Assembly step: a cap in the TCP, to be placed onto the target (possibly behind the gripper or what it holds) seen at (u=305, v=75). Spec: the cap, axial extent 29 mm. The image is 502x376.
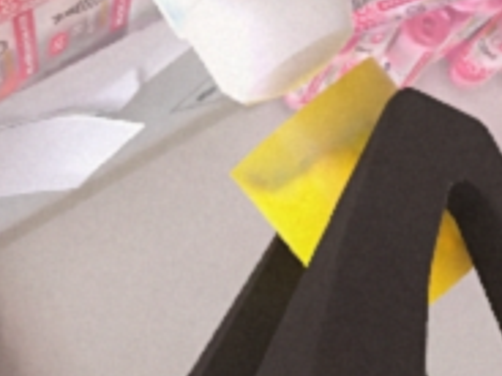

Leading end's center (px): x=301, y=114
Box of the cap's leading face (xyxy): [230, 55, 371, 173]
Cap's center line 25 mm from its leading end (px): x=418, y=254
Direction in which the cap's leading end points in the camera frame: [-0.64, -0.76, 0.10]
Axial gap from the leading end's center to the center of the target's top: 3.3 mm
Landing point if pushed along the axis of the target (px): x=288, y=96

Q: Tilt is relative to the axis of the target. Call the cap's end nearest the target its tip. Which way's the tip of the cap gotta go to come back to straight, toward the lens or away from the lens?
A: Away

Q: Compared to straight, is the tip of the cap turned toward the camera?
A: Yes

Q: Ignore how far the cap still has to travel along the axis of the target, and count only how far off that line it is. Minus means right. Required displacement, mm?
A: -3.6 mm

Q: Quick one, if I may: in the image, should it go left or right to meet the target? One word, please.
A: right

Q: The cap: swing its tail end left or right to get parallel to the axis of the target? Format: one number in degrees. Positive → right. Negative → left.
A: -5

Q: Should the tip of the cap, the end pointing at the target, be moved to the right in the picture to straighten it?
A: Yes
